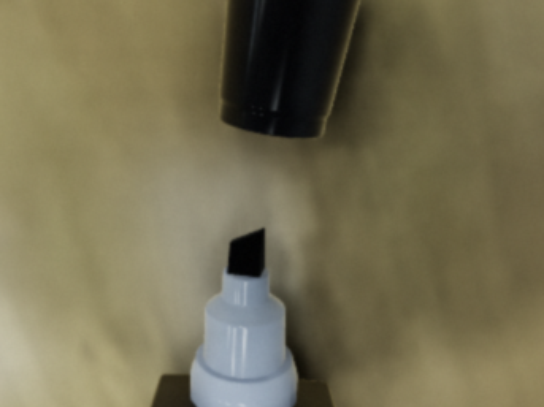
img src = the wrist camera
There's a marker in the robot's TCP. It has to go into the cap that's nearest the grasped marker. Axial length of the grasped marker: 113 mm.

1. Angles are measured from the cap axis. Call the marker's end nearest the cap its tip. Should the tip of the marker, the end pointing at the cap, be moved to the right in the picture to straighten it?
Yes
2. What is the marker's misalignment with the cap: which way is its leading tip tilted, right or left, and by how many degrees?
Left, 8 degrees
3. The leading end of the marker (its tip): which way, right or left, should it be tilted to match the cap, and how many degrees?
Right, 8°
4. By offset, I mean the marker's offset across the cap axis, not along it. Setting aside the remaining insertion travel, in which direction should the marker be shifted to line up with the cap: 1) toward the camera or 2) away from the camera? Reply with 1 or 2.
2
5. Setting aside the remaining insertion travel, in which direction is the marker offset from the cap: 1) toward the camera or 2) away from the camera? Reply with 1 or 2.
1
